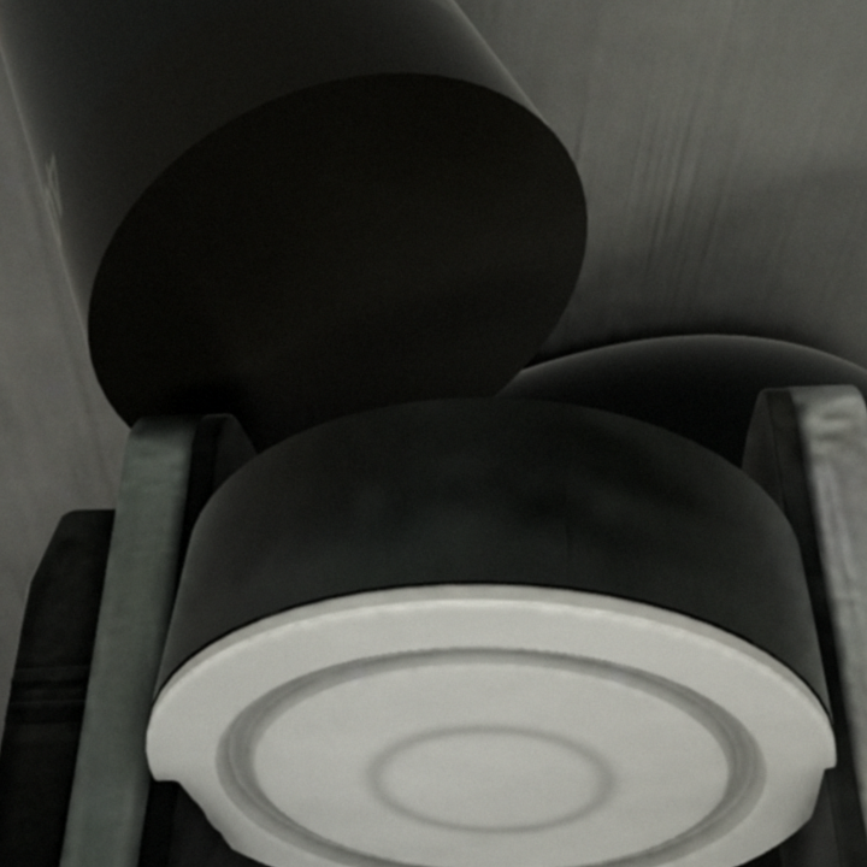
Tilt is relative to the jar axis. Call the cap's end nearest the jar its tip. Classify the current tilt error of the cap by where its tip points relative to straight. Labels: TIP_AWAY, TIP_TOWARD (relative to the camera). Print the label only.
TIP_AWAY
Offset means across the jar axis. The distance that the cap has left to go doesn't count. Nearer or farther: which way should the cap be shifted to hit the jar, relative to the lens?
Nearer
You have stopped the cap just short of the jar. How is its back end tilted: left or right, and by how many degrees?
Left, 24°
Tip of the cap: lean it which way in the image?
Left
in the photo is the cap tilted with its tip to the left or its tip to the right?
right
